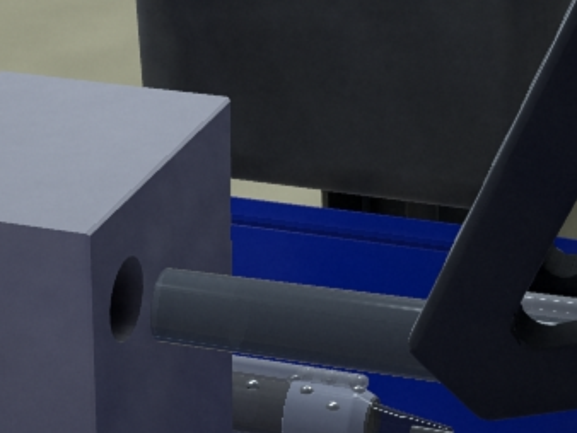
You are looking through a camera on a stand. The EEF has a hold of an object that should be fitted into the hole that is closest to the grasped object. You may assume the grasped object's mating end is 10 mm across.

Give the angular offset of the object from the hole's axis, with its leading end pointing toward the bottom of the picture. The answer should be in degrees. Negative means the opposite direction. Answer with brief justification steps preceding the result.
Leading end at [163, 304]
30 mm back along its center line: [380, 333]
If it were straight, that would be at [379, 337]
The difference has a component of 4.0 px toward the top of the picture
At about 7.77 px/mm, that's 4.0 / 7.77 = 0.5 mm
Its back end leans asin(0.5 / 30) = 1° that way, so its leading end points toward the bottom of the picture
Final answer: 1
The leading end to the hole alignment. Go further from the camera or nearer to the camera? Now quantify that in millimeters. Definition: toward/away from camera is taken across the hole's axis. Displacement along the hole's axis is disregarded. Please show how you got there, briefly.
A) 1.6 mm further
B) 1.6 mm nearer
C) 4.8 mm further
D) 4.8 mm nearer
Leading end at [163, 304], hole at [126, 299]
Gap along the axis ≈ 4.6 mm
Pushed straight in, it lands at [130, 299]
Its miss has a component of 4.2 px further from the camera
Scale that way ≈ 2.63 px/mm
Offset = 4.2 / 2.63 = 1.6 mm
Final answer: B
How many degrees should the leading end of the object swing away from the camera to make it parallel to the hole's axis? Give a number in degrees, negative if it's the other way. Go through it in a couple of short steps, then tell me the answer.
Leading end at [163, 304]
30 mm back along its center line: [380, 333]
If it were straight, that would be at [379, 337]
The difference has a component of 0.4 px further from the camera
At about 1.9 px/mm, that's 0.4 / 1.9 = 0.2 mm
Its back end leans asin(0.2 / 30) = 0° that way
Final answer: 0
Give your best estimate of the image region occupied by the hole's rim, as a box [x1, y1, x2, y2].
[109, 255, 143, 342]
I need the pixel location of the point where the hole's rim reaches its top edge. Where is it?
[133, 255]
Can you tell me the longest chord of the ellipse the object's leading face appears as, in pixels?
73 px
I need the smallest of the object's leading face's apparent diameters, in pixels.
24 px
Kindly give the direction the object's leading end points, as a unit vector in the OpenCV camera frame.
[-0.94, -0.10, 0.34]
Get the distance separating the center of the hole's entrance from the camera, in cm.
29.5 cm
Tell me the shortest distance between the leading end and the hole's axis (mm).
1.6 mm
